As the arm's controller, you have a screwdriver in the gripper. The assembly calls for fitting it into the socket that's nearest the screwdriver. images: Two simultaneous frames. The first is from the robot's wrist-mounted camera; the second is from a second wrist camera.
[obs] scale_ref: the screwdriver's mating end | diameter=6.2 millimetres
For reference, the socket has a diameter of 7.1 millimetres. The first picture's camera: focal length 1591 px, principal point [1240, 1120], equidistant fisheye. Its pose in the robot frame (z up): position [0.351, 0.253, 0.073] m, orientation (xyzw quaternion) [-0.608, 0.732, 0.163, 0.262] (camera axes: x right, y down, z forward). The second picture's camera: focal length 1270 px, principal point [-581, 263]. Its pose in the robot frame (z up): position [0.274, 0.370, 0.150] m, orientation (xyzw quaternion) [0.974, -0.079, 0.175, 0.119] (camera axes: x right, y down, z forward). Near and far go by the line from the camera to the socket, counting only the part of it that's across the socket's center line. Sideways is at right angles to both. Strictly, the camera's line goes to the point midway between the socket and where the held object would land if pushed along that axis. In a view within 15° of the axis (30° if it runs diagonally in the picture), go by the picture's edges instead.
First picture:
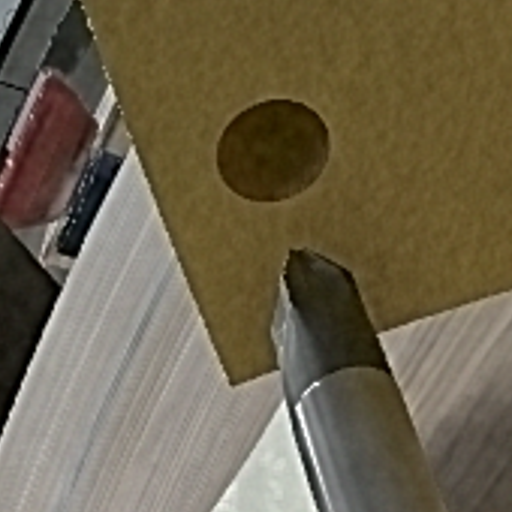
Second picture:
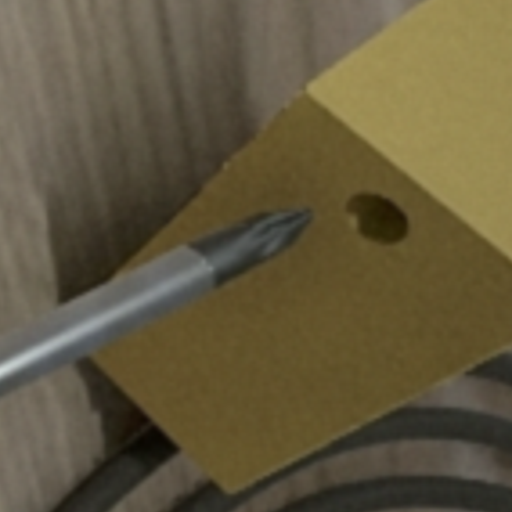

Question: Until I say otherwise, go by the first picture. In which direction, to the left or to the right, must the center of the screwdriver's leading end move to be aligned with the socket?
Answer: Left
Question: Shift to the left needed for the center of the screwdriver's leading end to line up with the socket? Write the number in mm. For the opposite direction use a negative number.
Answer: 1.8
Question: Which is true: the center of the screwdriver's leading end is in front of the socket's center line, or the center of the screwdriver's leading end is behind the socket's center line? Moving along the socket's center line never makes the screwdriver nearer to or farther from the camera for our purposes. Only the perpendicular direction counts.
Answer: Behind
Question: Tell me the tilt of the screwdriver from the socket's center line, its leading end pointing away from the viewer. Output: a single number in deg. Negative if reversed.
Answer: -6.5
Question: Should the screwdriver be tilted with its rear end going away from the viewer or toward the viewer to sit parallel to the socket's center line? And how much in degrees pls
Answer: 6.5° toward
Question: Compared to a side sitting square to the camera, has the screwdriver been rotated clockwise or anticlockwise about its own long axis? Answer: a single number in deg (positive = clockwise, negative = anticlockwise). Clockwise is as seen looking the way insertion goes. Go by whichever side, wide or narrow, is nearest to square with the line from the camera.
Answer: 23.6
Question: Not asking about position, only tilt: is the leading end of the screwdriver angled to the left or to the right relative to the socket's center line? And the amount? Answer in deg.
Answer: 11.5° left
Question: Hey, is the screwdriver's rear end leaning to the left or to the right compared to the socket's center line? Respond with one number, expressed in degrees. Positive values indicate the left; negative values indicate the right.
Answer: -11.5
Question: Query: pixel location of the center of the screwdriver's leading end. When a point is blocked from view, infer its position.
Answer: [296, 254]
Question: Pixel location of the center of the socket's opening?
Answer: [273, 151]
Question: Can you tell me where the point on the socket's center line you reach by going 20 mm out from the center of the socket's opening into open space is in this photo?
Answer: [260, 319]
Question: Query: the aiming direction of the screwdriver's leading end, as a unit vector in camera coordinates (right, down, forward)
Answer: [-0.51, -0.84, 0.17]
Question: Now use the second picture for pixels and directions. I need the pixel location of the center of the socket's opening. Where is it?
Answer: [376, 218]
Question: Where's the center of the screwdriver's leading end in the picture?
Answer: [310, 211]
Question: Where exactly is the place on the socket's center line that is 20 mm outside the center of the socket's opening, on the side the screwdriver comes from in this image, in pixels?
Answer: [257, 309]
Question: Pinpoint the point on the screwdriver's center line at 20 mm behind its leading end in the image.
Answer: [157, 287]
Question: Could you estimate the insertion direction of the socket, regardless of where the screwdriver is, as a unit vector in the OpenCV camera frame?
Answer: [0.83, -0.52, 0.21]
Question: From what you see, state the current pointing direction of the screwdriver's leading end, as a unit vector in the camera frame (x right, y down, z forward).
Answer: [0.89, -0.45, 0.00]
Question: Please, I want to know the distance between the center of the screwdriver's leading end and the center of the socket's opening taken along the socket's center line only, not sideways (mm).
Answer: 5.1
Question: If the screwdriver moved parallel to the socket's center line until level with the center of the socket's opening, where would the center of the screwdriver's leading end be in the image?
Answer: [339, 189]
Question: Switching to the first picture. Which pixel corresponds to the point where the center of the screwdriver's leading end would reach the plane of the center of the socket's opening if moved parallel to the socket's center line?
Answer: [297, 216]
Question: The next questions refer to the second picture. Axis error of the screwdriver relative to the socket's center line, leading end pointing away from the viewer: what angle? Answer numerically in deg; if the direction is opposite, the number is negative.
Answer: -8.9
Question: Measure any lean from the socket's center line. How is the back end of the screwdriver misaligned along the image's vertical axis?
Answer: Tilted up
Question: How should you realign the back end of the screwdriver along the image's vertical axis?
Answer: Tilt it down
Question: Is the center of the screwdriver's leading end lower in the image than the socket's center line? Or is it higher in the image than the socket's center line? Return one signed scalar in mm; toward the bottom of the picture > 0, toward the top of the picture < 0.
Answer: -4.9
